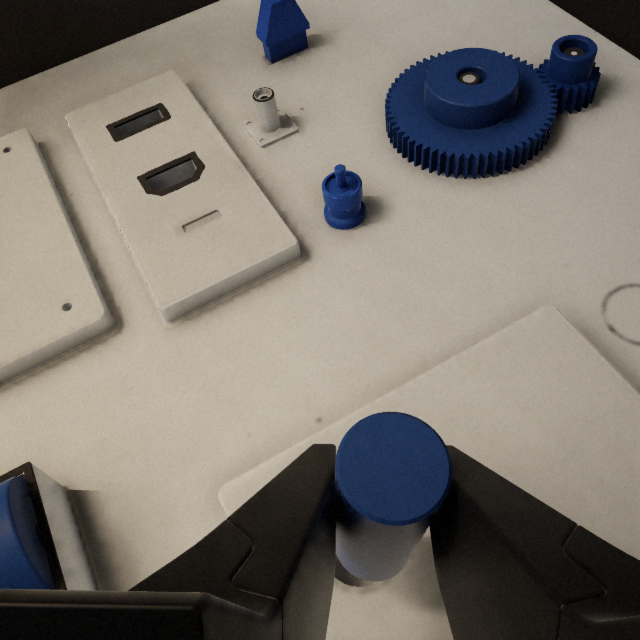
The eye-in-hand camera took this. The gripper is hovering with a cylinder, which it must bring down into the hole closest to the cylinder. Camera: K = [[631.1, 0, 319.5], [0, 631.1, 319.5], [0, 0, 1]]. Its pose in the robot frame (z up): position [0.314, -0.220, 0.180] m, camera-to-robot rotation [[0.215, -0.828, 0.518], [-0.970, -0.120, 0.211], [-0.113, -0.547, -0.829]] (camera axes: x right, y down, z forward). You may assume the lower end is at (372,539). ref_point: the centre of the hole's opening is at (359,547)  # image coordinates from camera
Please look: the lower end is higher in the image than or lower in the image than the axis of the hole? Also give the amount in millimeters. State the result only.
3.2 mm lower

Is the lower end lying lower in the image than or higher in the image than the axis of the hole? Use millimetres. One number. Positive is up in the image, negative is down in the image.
-3.2

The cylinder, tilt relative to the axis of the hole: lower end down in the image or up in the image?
Up

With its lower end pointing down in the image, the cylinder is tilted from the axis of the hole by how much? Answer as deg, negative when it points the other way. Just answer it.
-3

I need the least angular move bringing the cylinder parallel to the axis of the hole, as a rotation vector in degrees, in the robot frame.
[-6, 2, 0]

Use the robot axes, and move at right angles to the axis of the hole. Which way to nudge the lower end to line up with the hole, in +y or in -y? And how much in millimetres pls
4.5 mm +y

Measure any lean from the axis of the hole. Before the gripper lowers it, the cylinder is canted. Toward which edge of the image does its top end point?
Right

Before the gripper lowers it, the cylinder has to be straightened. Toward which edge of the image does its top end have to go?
Left

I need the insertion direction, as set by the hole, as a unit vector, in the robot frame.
[0.00, 0.00, -1.00]
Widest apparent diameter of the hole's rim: 75 px
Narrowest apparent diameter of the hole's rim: 71 px
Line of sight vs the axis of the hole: 14°
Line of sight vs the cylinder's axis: 12°

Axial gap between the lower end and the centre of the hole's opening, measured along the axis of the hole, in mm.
Hard to tell from nearly end-on: probably 17 to 34 mm. A look from the side would help.
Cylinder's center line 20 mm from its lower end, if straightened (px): (367,510)
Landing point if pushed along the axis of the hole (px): (376,561)
